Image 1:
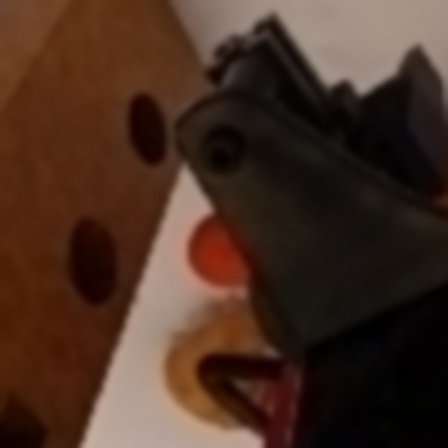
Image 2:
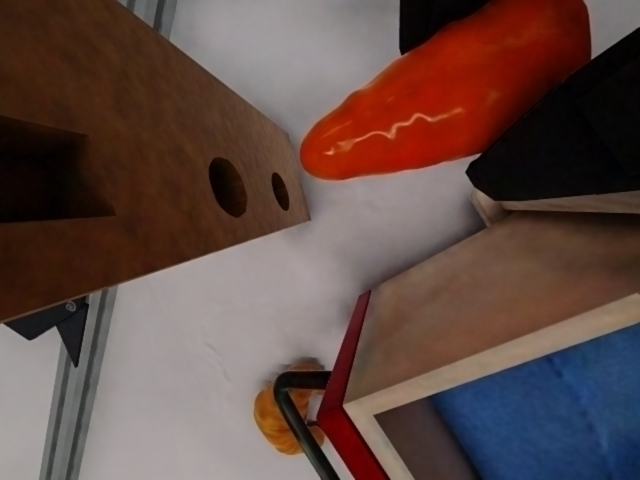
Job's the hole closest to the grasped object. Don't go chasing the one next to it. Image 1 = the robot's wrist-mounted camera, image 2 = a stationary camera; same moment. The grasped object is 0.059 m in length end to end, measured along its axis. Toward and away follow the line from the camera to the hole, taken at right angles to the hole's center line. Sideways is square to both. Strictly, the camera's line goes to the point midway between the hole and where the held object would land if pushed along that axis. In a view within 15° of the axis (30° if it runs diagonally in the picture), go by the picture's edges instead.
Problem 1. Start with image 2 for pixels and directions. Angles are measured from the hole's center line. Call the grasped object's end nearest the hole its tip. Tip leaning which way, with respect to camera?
Toward the camera.

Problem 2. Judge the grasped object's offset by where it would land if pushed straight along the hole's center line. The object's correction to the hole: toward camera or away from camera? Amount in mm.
Away from camera, 4.1 mm.

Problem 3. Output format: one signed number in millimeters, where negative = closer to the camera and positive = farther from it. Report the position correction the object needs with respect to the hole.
4.1

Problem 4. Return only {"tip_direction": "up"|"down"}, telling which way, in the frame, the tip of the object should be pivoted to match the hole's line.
{"tip_direction": "up"}

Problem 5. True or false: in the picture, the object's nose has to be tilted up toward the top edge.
True
